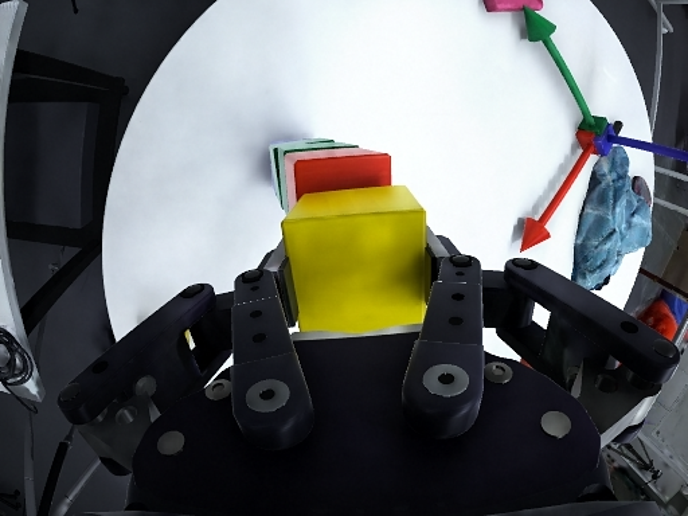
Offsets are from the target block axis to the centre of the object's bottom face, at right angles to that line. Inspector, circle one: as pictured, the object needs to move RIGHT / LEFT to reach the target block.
Left
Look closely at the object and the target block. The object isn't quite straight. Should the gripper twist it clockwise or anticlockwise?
clockwise
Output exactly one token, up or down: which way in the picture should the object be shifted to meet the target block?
up
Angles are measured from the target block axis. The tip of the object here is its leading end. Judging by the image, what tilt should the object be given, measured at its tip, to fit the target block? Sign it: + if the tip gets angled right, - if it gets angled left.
-17°
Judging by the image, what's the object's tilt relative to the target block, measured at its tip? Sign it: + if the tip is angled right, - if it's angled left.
17°
